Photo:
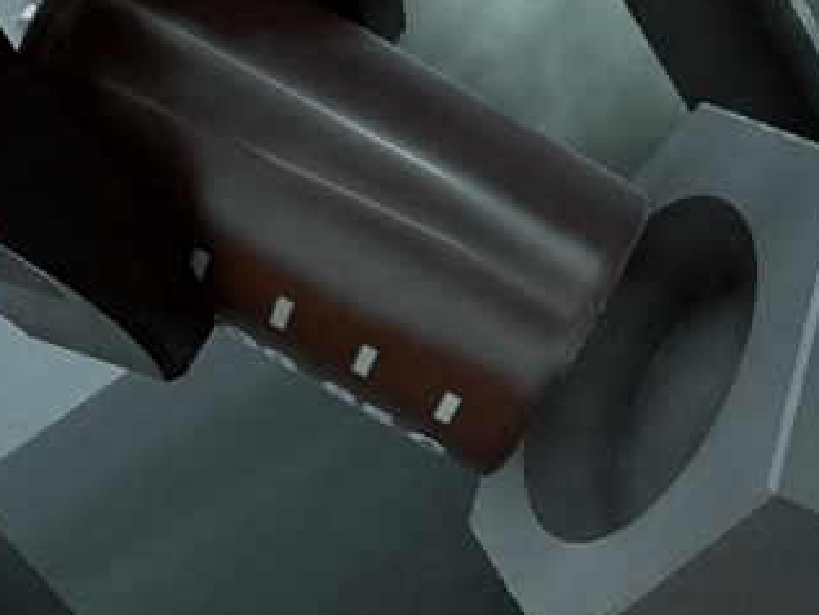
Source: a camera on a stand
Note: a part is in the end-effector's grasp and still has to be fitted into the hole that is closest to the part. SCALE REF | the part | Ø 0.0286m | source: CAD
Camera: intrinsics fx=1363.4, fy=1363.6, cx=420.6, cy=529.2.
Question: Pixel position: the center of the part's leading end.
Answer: [571, 343]
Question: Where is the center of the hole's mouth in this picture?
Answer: [628, 368]
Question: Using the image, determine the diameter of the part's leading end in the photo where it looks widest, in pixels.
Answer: 327 px
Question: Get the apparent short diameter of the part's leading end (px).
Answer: 19 px
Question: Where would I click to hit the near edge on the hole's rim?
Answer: [720, 411]
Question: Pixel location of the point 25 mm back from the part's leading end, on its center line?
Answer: [325, 202]
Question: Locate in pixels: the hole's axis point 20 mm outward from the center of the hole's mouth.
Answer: [441, 280]
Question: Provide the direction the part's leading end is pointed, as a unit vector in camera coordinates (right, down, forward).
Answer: [0.87, 0.49, 0.03]
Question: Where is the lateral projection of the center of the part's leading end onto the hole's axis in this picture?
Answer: [570, 341]
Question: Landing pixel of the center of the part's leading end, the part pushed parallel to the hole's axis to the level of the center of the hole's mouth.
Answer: [629, 370]
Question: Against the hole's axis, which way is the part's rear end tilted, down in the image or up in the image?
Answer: up
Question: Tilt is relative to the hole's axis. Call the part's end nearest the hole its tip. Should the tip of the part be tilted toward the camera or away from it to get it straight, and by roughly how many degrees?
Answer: Away from the camera, 23°
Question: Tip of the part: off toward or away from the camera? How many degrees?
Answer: Toward, 23°
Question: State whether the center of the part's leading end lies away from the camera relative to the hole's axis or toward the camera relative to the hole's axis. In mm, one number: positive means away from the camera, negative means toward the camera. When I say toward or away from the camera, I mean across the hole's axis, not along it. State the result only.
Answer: -0.3
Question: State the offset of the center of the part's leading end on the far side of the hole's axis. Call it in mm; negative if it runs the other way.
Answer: -0.3
